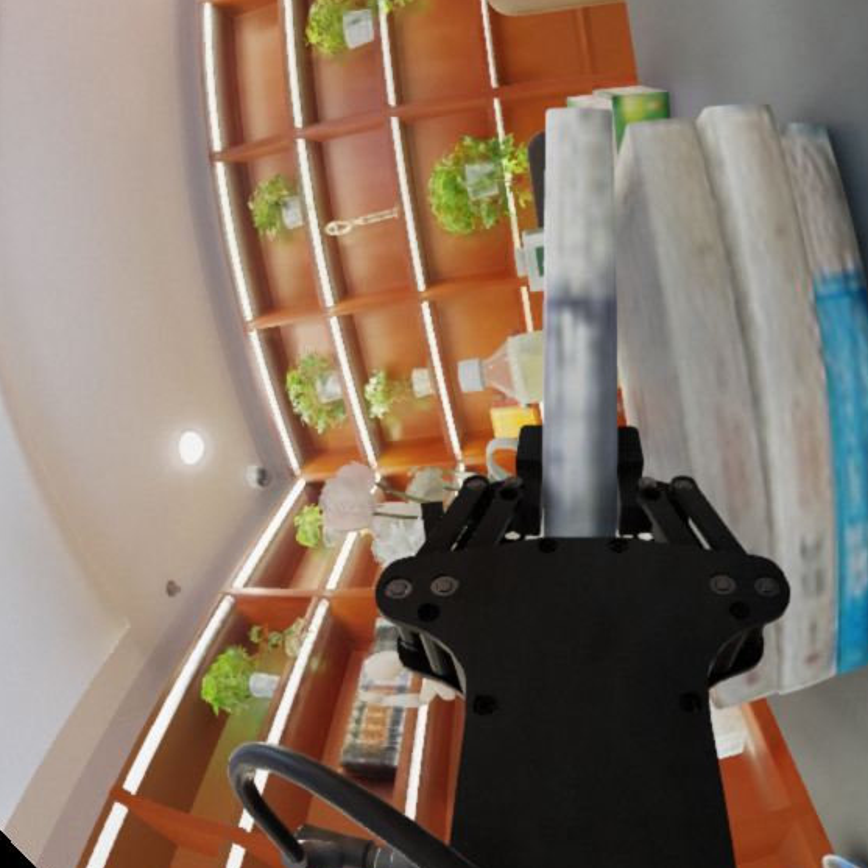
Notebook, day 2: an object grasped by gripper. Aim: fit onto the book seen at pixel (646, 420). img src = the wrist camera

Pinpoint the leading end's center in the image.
(599, 444)
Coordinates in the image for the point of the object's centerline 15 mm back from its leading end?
(565, 444)
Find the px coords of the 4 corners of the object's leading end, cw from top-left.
(612, 109), (608, 780), (589, 601), (590, 245)
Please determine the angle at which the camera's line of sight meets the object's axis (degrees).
86°
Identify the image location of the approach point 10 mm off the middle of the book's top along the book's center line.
(626, 423)
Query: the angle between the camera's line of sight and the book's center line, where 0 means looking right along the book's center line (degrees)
81°
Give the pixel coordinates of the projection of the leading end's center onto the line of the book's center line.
(594, 429)
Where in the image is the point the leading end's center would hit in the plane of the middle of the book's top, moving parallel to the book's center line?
(655, 434)
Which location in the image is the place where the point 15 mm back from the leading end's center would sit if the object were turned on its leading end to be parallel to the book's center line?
(565, 450)
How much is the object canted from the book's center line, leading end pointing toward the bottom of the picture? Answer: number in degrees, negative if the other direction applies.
9
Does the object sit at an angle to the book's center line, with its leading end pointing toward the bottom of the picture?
yes
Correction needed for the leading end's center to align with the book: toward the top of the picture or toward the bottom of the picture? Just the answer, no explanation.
up
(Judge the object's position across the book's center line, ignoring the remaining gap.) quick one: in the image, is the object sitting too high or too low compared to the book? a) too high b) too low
b
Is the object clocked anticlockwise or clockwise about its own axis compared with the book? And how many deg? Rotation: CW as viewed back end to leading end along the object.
anticlockwise, 1°
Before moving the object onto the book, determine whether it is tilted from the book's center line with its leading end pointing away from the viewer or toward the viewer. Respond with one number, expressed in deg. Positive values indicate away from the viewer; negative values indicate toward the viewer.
0
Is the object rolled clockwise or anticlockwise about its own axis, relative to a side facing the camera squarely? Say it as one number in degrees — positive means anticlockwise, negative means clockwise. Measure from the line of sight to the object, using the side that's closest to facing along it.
-7
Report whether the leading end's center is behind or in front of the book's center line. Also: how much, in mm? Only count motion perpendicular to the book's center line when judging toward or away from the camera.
Can't tell exactly from this view: probably between 24.0 mm in front and 4.0 mm in front. A closer look or another angle would help.
